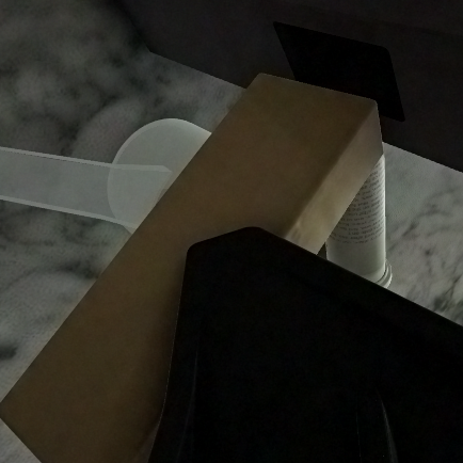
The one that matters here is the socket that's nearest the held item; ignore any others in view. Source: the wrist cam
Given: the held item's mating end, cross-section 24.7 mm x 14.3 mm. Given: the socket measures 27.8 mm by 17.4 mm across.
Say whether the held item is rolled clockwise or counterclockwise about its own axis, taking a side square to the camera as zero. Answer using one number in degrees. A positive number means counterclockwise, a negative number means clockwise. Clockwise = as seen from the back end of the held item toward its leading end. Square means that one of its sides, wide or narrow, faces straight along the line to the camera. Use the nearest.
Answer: 33
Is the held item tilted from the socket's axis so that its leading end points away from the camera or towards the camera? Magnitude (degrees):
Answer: Away, 7°
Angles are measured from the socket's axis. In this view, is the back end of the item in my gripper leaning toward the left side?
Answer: No
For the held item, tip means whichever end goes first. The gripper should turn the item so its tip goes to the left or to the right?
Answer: So the tip goes to the right.
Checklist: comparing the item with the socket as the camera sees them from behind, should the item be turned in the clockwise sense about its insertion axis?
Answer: No
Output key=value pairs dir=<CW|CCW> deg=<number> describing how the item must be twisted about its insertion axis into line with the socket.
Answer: dir=CCW deg=6
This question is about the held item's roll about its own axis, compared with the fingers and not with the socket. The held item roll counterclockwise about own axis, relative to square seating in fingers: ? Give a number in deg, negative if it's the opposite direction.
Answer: -9
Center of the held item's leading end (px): (321, 110)
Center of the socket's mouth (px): (336, 70)
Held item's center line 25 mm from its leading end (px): (247, 213)
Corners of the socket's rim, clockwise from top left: (271, 20), (388, 48), (406, 123), (298, 86)
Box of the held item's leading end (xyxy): [258, 69, 386, 152]
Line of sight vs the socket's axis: 61°
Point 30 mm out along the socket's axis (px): (228, 181)
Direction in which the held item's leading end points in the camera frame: [0.57, -0.77, 0.27]
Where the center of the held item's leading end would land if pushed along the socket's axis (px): (348, 82)
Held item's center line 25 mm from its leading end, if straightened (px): (230, 204)
